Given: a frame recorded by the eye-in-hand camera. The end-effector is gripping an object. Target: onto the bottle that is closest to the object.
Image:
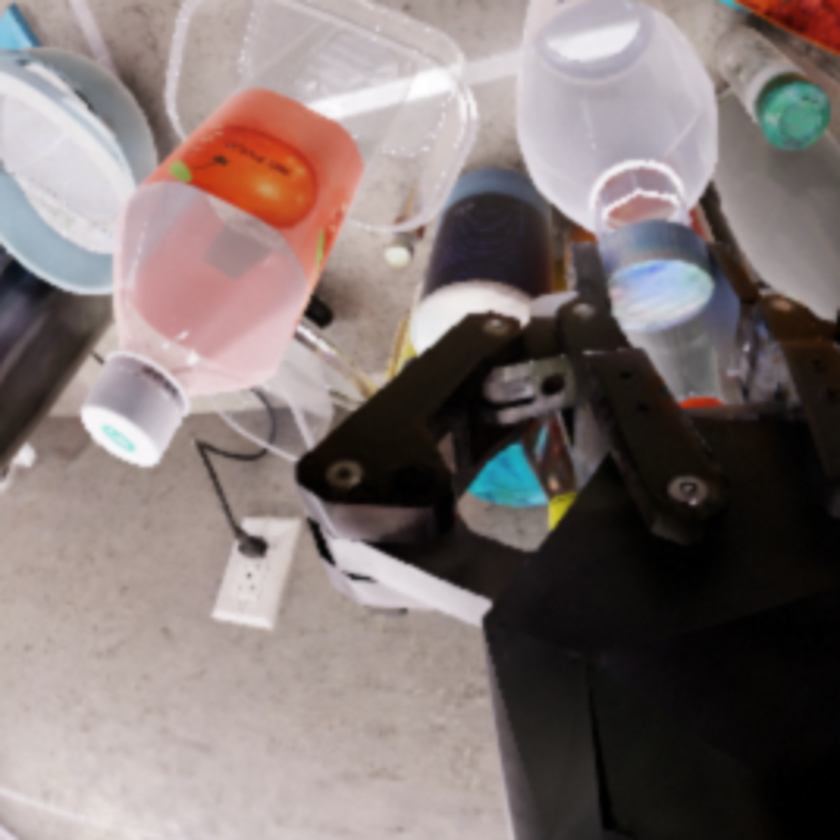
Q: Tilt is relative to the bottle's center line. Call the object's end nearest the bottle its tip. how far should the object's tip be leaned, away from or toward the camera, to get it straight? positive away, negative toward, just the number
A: +12°

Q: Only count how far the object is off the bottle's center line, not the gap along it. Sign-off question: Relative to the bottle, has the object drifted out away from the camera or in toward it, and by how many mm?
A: Out away from the camera, 6 mm

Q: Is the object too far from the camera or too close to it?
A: Too far from the camera, by 6 mm.
